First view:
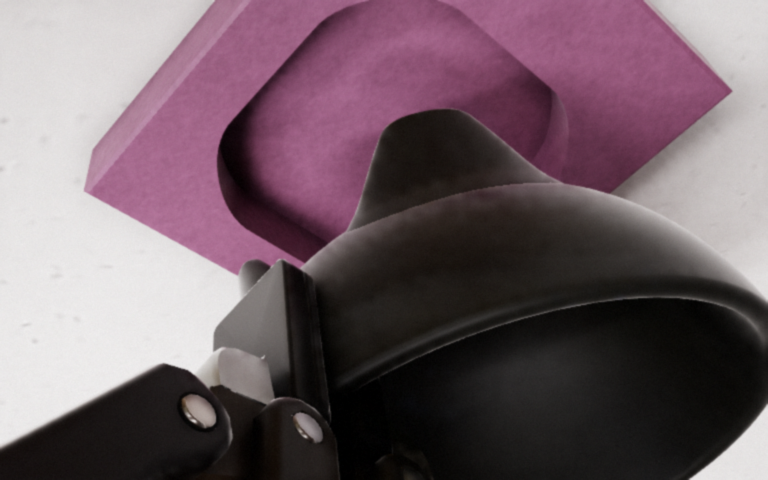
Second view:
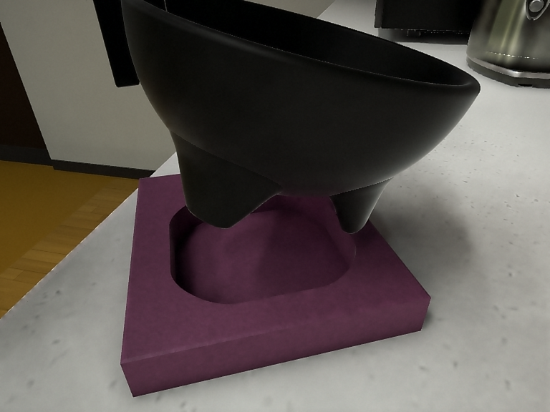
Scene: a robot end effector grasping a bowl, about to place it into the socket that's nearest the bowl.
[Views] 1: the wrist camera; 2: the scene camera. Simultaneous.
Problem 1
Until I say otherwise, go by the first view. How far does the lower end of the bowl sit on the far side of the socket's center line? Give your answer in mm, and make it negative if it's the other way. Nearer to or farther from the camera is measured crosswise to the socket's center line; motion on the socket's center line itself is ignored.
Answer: +5.4
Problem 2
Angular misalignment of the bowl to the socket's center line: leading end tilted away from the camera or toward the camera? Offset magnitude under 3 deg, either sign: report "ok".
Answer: toward
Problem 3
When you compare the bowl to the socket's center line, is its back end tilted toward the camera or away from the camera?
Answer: away
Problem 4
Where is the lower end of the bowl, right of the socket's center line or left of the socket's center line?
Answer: right
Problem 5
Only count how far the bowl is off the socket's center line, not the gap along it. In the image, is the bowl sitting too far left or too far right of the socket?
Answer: Right
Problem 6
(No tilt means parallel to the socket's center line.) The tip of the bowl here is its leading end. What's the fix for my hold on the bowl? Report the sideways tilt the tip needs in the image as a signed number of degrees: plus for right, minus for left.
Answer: 6°
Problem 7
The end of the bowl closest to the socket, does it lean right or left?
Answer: It leans left.
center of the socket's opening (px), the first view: (395, 162)
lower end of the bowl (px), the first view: (418, 245)
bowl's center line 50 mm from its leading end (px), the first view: (488, 419)
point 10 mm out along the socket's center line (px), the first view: (400, 184)
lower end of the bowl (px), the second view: (268, 182)
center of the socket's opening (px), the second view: (258, 232)
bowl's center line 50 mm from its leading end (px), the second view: (297, 66)
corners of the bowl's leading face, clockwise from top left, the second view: (178, 137), (316, 153), (378, 236), (187, 229)
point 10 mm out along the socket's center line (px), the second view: (257, 215)
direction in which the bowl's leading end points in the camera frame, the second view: [-0.23, 0.83, 0.51]
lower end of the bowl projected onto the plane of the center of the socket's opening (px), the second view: (269, 234)
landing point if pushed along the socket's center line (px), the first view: (402, 177)
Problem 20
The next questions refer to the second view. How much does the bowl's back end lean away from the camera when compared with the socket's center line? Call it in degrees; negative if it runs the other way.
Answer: +1
